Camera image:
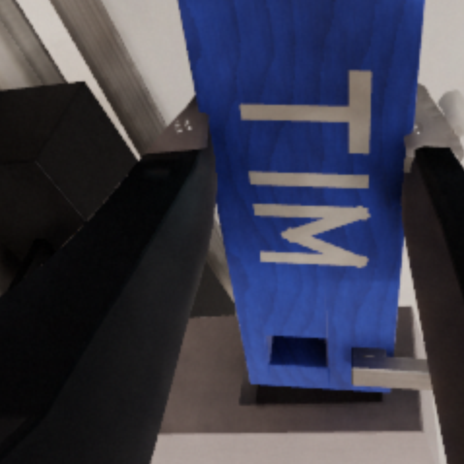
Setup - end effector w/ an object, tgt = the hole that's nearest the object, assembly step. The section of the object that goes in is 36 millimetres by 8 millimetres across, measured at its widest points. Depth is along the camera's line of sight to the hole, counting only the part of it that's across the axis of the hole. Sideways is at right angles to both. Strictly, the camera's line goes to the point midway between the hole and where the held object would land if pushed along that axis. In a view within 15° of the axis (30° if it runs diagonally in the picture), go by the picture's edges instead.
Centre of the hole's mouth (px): [309, 377]
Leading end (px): [320, 370]
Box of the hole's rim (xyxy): [238, 350, 382, 405]
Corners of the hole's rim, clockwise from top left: [245, 355], [380, 350], [382, 402], [238, 405]
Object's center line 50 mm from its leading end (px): [314, 257]
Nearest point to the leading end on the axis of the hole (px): [301, 363]
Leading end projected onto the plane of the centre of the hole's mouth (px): [328, 385]
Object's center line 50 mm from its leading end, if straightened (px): [264, 270]
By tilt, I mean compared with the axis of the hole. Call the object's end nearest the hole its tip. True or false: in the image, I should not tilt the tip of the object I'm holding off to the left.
True
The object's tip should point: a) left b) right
b
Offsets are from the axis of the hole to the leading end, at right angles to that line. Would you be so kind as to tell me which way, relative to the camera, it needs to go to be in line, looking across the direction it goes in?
Away from the camera
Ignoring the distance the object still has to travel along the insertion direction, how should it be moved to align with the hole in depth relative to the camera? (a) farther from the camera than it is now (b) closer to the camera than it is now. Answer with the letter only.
a
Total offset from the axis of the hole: 5.6 mm
